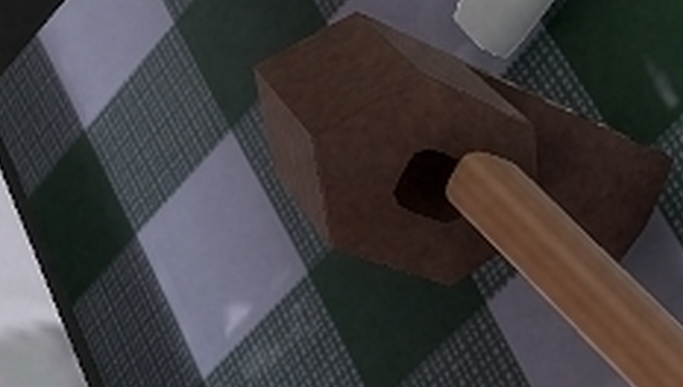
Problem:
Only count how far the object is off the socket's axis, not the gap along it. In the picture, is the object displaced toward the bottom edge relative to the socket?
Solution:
No
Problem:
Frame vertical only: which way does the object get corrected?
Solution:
Toward the bottom
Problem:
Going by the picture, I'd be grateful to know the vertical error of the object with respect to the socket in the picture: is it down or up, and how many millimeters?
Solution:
Up, 2 mm
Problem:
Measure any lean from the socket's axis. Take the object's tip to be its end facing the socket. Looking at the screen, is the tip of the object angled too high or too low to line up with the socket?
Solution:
Too high
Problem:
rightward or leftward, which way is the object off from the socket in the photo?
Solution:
rightward
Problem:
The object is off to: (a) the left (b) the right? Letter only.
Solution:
b
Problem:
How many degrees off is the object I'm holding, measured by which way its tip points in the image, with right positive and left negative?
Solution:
-5.6°
